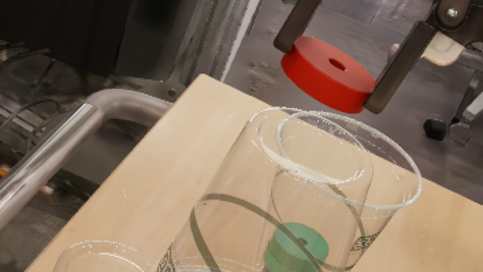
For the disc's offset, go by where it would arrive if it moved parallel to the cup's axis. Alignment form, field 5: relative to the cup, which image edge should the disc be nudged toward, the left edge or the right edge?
Right edge
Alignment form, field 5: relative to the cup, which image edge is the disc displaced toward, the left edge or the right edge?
Left edge
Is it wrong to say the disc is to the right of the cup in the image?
Yes
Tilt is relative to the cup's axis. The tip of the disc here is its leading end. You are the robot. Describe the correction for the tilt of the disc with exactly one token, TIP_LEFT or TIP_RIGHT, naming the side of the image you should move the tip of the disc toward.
TIP_RIGHT
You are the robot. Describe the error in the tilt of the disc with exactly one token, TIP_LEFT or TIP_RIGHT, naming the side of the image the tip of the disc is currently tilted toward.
TIP_LEFT
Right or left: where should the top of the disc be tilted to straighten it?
left
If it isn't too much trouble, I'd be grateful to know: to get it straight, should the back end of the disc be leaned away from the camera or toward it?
Toward
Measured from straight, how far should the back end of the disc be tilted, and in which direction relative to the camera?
8°, toward the camera
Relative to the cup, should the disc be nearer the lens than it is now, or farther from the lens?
Nearer
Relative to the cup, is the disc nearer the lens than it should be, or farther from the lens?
Farther
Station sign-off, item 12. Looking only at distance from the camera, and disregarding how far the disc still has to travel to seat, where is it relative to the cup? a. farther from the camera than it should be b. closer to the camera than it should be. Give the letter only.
a
